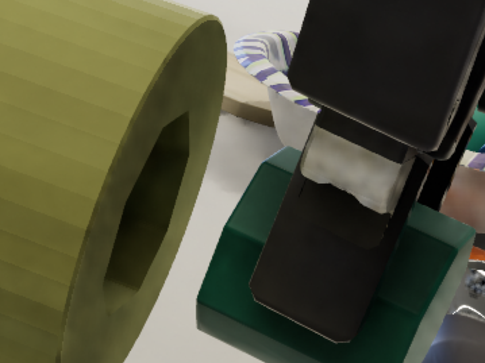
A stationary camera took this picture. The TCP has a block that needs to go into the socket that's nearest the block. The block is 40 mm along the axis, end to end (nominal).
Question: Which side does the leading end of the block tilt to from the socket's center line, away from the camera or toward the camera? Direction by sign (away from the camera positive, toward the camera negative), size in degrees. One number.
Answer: 1

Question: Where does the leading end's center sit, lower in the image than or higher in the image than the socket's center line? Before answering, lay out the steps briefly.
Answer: Leading end at x=238, y=238, socket at x=147, y=216
Gap along the axis ≈ 18.3 mm
Pushed straight in, it lands at x=151, y=206
Its miss has a component of 11.1 px up in the image
Scale that way ≈ 5.16 px/mm
Offset = 11.1 / 5.16 = 2.2 mm
So: Higher

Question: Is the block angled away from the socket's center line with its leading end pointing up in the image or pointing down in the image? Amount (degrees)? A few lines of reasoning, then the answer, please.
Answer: Leading end at x=238, y=238
30 mm back along its center line: x=380, y=305
If it were straight, that would be at x=386, y=293
The difference has a component of 14.0 px down in the image
At about 5.31 px/mm, that's 14.0 / 5.31 = 2.6 mm
Its tail end leans asin(2.6 / 30) = 5° that way, so its leading end points up in the image
So: Up, 5°
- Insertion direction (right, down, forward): [-0.92, -0.33, 0.23]
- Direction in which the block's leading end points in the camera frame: [-0.88, -0.41, 0.24]
